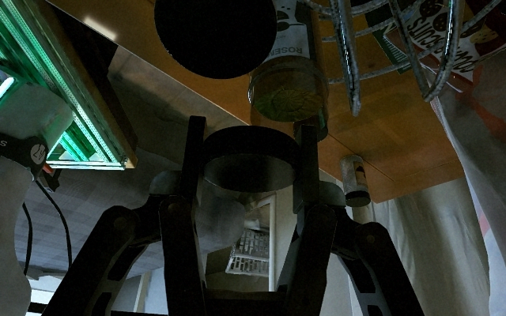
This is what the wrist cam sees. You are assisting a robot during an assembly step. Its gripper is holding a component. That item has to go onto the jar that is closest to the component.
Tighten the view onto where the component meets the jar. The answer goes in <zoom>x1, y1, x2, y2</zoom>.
<zoom>110, 0, 370, 260</zoom>
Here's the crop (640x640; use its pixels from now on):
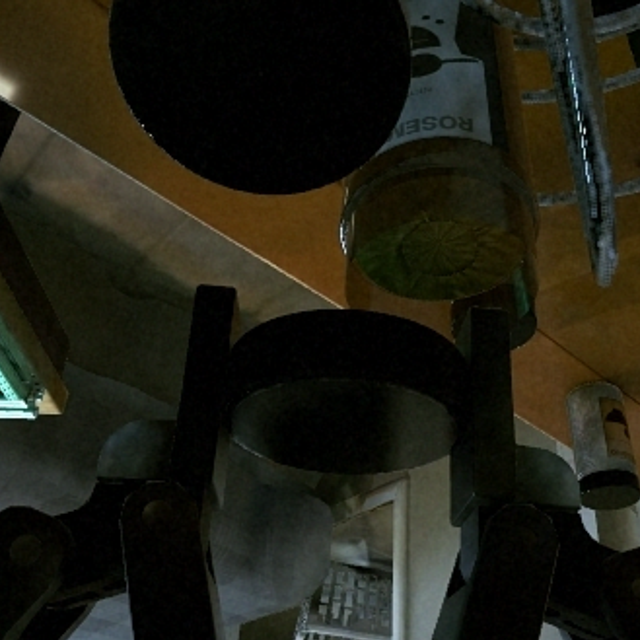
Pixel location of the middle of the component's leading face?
(347, 372)
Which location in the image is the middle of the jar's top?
(438, 244)
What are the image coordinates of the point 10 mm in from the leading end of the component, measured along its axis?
(345, 420)
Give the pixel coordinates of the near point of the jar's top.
(443, 175)
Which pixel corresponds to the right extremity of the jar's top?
(527, 243)
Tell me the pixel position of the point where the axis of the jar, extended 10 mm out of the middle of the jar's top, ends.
(440, 279)
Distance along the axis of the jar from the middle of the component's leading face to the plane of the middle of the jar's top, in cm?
3.5 cm
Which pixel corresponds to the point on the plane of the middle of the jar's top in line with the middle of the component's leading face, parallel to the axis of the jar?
(354, 240)
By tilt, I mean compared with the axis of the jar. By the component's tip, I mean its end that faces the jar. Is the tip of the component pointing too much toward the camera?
Yes
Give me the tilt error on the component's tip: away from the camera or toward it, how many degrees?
Toward the camera, 6°
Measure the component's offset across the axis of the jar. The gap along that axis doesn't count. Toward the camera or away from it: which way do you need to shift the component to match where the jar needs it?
Away
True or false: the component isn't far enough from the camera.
True
